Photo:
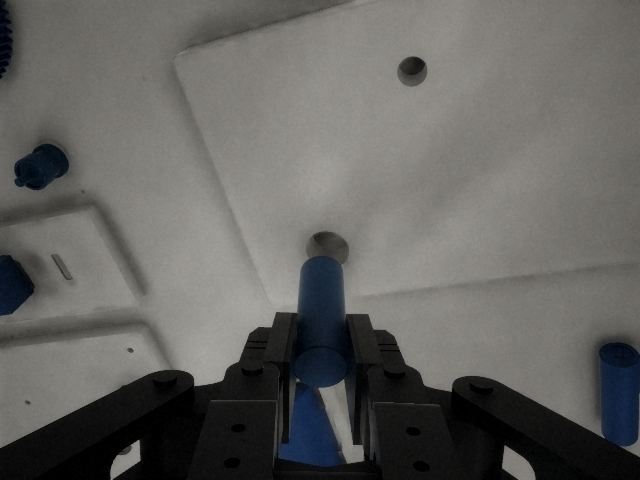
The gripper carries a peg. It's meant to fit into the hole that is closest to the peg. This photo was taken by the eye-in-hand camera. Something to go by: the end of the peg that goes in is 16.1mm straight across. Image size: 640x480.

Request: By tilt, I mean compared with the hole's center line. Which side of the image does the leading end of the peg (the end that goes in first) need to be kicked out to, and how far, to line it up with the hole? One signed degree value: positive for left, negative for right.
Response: -7°

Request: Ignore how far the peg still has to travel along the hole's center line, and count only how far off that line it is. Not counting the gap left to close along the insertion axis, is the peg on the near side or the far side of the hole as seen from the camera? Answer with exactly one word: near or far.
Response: far

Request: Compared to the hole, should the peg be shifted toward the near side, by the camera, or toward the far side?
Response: Toward the near side, 2.3 mm.

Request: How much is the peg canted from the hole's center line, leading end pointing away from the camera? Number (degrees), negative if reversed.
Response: +5

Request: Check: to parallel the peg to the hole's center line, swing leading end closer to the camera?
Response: yes

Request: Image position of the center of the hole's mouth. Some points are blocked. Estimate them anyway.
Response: [327, 250]

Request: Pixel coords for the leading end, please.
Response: [321, 273]

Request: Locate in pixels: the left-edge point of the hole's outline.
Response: [306, 245]

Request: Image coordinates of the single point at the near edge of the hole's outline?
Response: [331, 232]

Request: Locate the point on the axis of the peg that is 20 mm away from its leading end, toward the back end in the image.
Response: [321, 305]

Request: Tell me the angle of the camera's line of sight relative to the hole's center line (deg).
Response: 34

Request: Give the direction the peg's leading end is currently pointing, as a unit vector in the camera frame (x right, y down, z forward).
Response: [0.01, -0.47, 0.88]

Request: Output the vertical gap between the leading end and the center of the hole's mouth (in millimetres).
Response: 12.4

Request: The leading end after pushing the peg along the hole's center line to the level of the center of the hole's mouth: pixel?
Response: [326, 255]

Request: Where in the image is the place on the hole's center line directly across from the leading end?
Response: [322, 268]

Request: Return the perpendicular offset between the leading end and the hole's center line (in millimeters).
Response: 2.3
